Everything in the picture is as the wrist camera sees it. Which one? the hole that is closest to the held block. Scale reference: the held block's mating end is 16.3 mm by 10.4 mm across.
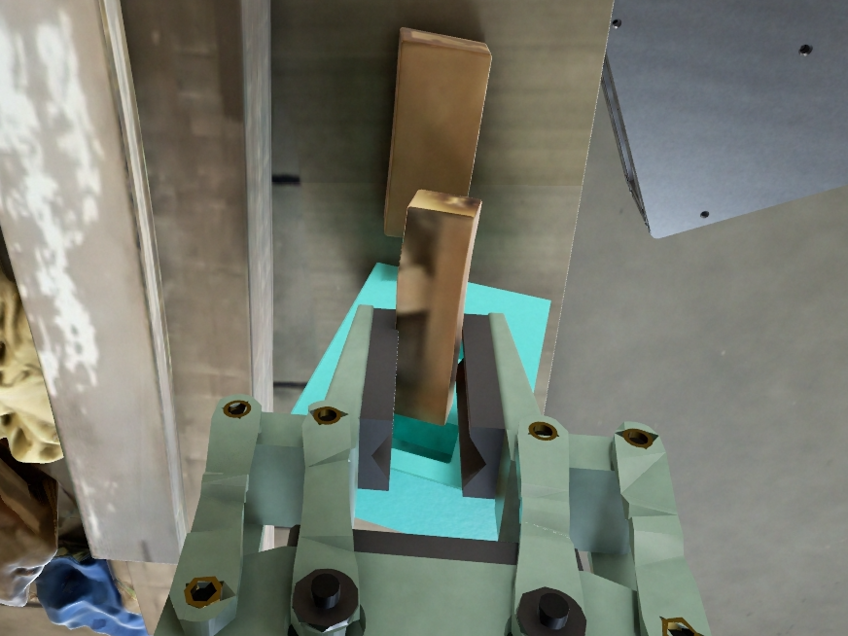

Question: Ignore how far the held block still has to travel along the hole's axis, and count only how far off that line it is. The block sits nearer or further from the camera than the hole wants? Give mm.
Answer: Further, 3 mm.
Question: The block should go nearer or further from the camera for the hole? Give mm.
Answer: Nearer, 3 mm.
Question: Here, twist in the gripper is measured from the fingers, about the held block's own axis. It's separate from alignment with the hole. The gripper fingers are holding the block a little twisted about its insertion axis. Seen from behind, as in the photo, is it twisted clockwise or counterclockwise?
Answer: Clockwise
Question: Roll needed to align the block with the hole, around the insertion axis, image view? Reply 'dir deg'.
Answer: ccw 2.4
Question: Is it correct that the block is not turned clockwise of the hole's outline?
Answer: No
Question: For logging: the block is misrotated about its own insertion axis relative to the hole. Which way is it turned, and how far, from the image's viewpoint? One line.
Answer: clockwise 2.4 degrees
